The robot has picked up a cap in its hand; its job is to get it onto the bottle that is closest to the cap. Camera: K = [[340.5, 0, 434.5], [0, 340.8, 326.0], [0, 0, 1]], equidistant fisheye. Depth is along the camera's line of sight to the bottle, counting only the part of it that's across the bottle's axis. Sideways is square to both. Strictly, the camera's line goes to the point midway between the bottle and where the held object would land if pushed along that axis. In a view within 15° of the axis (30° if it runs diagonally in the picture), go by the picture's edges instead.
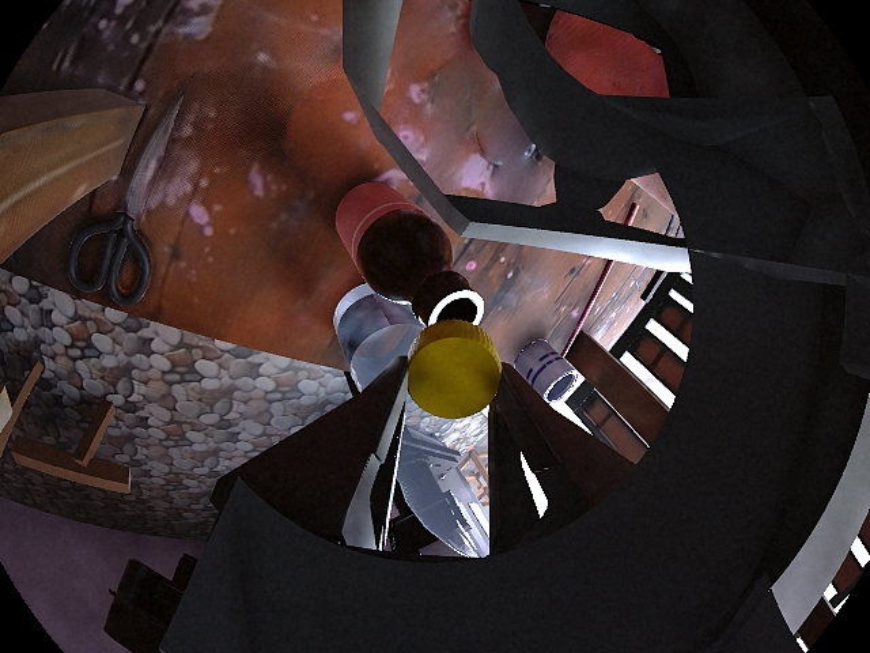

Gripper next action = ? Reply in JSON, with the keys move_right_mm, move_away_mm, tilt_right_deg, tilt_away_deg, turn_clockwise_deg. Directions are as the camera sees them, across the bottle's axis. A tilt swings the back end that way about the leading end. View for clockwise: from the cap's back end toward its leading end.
{"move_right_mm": 11.3, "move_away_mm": 6.4, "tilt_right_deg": 11, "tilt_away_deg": 31, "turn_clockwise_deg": 0}
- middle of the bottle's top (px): [457, 317]
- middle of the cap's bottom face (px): [452, 361]
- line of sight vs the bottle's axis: 47°
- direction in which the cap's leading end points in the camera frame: [0.02, -0.34, 0.94]
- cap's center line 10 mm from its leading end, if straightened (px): [466, 381]
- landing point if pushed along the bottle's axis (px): [427, 326]
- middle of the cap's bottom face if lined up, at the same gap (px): [484, 350]
